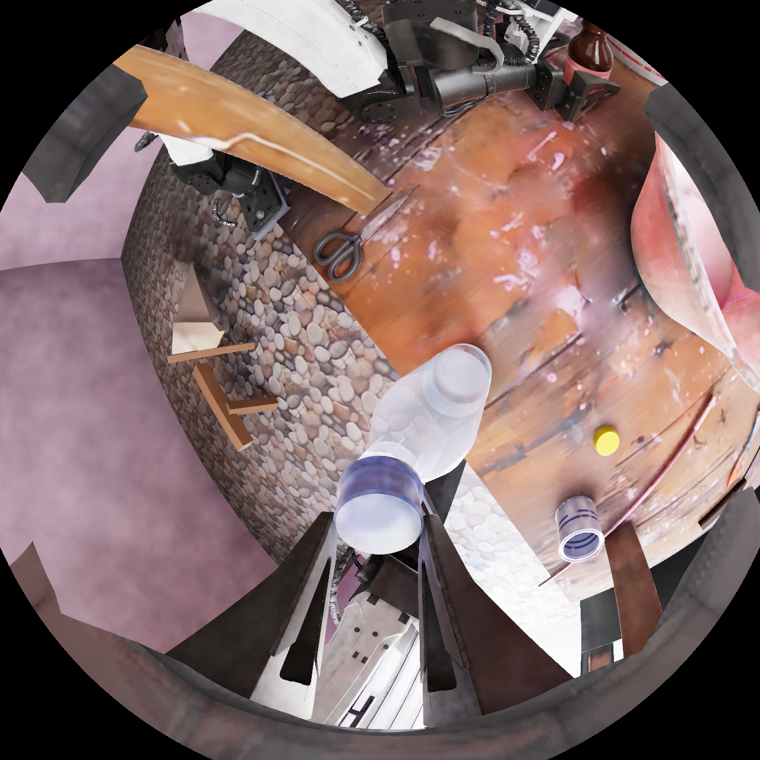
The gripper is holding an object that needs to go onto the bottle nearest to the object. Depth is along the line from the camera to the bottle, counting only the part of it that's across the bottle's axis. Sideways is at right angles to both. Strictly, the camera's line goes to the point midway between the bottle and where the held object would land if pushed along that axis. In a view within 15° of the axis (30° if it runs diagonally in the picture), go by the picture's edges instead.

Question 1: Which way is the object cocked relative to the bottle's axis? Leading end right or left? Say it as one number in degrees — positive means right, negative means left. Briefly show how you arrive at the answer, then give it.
Leading end at [380, 492]
20 mm back along its center line: [378, 527]
If it were straight, that would be at [355, 523]
The difference has a component of 19.5 px right
At about 3.0 px/mm, that's 19.5 / 3.0 = 6.5 mm
Its back end leans asin(6.5 / 20) = 19° that way, so its leading end points left
Final answer: -19
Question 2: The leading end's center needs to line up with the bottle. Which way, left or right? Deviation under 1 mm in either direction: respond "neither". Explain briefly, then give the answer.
Leading end at [380, 492], bottle at [382, 479]
Gap along the axis ≈ 7.3 mm
Pushed straight on, it lands at [387, 482]
Its miss has a component of 6.0 px right
Scale that way ≈ 2.44 px/mm
Offset = 6.0 / 2.44 = 2.5 mm
Final answer: left
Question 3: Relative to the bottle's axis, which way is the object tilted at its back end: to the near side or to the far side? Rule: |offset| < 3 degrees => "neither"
near side
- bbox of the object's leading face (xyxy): [337, 455, 422, 523]
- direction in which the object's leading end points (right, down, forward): [0.03, -0.23, 0.97]
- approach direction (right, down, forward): [0.42, -0.23, 0.88]
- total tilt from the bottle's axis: 23 degrees
